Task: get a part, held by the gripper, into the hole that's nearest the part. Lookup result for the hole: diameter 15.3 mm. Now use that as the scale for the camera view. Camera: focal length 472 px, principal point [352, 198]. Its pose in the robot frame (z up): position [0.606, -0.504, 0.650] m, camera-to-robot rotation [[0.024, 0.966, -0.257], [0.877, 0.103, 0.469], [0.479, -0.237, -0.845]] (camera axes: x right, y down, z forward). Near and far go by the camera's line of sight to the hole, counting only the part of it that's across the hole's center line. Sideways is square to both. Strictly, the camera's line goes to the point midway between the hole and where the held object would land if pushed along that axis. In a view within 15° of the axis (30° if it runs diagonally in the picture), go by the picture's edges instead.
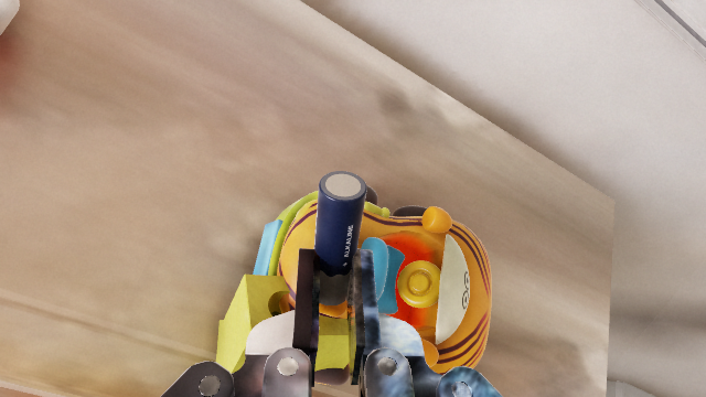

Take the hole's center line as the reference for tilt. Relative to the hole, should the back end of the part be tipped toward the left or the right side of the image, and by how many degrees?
Toward the right side, 16 degrees

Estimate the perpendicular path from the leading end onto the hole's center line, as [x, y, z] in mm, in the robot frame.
[-7.6, -6.9, -4.4]

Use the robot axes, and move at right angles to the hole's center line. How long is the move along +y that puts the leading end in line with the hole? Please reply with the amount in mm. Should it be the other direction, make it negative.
-6.9

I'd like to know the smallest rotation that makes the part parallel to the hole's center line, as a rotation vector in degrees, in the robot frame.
[-15, 5, -8]

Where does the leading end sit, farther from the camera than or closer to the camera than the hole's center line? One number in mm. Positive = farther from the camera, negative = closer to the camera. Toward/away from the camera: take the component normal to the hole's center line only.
-2.6

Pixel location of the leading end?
[330, 292]

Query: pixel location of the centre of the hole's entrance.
[286, 307]

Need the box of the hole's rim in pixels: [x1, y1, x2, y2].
[268, 290, 305, 324]

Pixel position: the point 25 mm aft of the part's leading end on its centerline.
[335, 244]

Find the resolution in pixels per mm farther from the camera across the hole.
2.1

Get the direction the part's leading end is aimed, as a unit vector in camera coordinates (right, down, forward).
[-0.11, 0.75, 0.65]

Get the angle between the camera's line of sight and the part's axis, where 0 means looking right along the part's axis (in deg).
38

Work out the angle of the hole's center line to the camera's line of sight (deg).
38

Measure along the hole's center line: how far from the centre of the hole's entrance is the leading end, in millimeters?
23.6 mm

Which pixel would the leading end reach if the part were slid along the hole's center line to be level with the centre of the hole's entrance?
[307, 326]
